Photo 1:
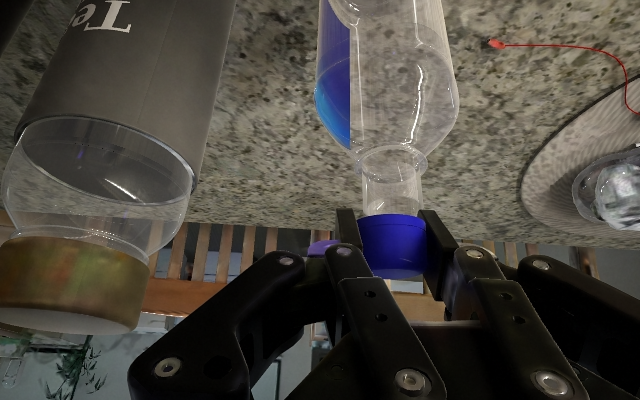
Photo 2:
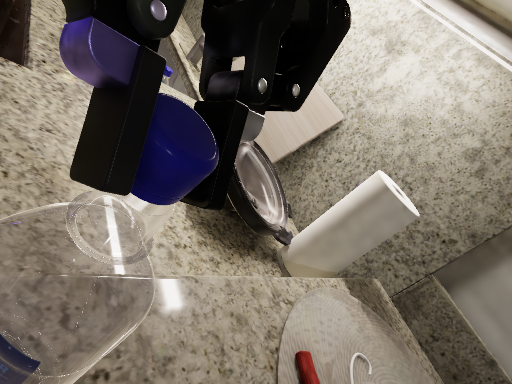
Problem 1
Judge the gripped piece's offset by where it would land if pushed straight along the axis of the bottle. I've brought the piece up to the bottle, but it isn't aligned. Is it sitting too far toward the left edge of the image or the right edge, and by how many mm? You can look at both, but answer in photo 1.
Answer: The left edge, 3 mm
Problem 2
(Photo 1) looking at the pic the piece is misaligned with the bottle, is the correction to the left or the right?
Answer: to the right
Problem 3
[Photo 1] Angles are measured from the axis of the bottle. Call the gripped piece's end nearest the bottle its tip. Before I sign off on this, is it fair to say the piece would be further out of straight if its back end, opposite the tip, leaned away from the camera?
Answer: Yes
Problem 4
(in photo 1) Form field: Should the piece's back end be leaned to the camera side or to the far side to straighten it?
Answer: The back end should be leaned 8° to the camera side.
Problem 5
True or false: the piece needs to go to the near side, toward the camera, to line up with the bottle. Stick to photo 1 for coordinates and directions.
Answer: False
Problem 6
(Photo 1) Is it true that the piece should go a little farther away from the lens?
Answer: Yes
